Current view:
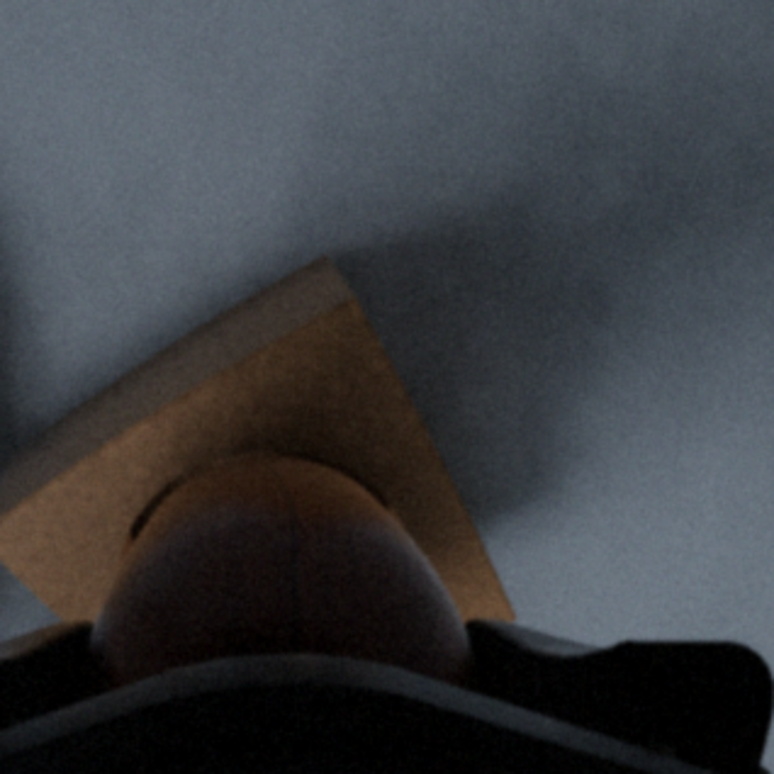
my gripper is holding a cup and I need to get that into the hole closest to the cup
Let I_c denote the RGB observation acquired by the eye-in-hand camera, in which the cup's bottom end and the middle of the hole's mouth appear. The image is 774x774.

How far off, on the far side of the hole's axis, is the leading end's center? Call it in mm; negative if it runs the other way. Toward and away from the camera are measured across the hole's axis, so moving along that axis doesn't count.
-8
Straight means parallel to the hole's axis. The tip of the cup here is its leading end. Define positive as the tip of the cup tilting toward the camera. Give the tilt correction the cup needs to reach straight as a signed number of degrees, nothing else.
4
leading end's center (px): [268, 576]
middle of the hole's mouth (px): [266, 580]
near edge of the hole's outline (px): [252, 451]
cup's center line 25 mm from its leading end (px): [274, 640]
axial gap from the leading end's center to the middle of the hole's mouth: 8 mm
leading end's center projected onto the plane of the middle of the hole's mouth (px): [265, 555]
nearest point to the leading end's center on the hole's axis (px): [268, 601]
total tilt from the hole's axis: 4°
